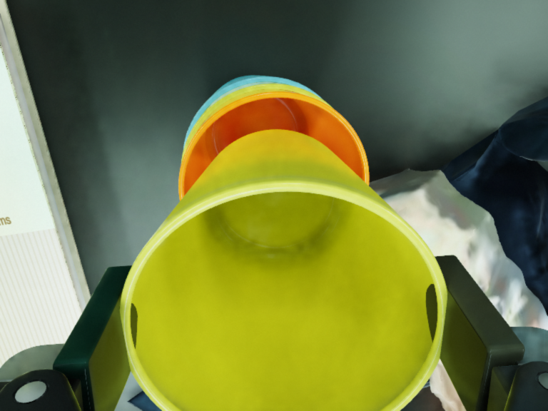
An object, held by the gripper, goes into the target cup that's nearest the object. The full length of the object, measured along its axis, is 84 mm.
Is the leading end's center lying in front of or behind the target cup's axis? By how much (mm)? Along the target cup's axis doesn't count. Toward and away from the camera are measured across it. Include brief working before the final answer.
Leading end at (275, 196), target cup at (276, 189)
Gap along the axis ≈ 7.2 mm
Pushed straight in, it lands at (273, 190)
Its miss has a component of 0.3 px away from the viewer
Scale that way ≈ 2.29 px/mm
Offset = 0.3 / 2.29 = 0.1 mm
=> Behind, 0.1 mm

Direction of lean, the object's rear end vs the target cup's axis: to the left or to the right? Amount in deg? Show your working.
Leading end at (275, 196)
50 mm back along its center line: (280, 262)
If it were straight, that would be at (297, 258)
The difference has a component of 17.2 px to the left
At about 3.36 px/mm, that's 17.2 / 3.36 = 5.1 mm
Its rear end leans asin(5.1 / 50) = 6° that way, so its leading end points to the right
=> Left, 6°
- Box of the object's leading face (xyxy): [208, 132, 341, 254]
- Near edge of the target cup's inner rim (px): (245, 102)
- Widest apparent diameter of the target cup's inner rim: 182 px
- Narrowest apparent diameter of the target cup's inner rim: 168 px
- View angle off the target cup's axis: 22°
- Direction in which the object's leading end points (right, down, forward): [-0.02, -0.41, 0.91]
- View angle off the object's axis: 23°
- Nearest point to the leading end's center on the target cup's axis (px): (278, 195)
